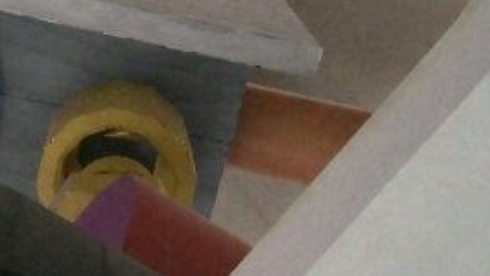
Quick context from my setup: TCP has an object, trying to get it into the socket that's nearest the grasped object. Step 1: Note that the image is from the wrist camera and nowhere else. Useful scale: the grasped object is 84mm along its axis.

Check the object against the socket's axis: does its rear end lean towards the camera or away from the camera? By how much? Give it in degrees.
Away, 4 degrees
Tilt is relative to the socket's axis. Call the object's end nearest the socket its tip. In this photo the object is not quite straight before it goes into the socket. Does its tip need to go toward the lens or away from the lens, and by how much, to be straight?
Away from the lens, 4°
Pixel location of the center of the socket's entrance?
[115, 184]
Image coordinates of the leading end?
[115, 190]
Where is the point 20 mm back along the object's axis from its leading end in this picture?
[112, 237]
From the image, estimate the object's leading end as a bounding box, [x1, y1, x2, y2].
[76, 153, 156, 226]
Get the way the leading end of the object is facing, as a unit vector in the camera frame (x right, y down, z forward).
[0.10, -0.36, 0.93]
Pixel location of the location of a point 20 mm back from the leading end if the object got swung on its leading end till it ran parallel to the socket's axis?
[113, 229]
